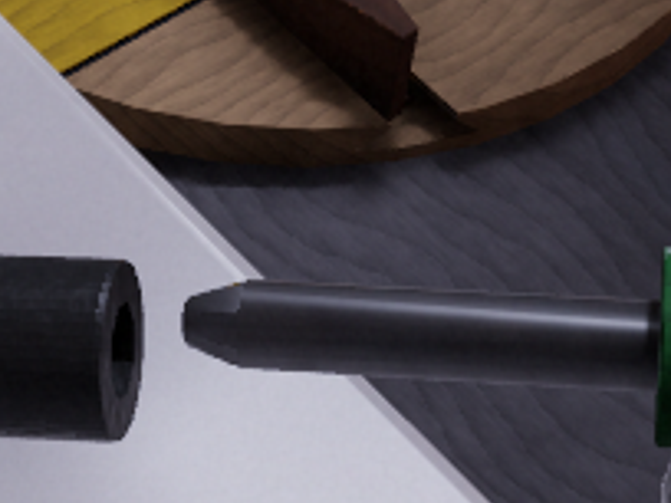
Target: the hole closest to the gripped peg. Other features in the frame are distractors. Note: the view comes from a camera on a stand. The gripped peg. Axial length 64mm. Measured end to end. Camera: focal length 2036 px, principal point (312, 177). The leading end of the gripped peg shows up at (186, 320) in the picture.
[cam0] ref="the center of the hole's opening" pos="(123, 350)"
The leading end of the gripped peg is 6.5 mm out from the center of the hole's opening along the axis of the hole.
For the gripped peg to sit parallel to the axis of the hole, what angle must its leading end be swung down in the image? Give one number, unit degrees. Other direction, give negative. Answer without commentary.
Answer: +1
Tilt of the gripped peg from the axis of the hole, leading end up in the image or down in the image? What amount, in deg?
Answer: Up, 1 deg
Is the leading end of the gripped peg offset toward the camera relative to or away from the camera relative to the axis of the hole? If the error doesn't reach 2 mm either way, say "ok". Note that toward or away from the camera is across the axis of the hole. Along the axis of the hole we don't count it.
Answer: Toward
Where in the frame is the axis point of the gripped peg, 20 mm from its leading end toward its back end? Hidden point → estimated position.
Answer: (427, 333)
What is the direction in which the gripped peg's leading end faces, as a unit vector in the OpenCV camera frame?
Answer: [-0.99, -0.04, 0.16]
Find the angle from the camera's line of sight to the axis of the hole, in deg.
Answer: 76 deg
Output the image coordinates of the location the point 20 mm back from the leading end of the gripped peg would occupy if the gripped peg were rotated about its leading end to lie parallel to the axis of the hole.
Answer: (427, 329)
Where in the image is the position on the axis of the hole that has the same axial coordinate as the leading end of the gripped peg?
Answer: (197, 353)
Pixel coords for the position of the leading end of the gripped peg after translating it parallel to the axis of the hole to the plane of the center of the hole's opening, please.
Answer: (109, 317)
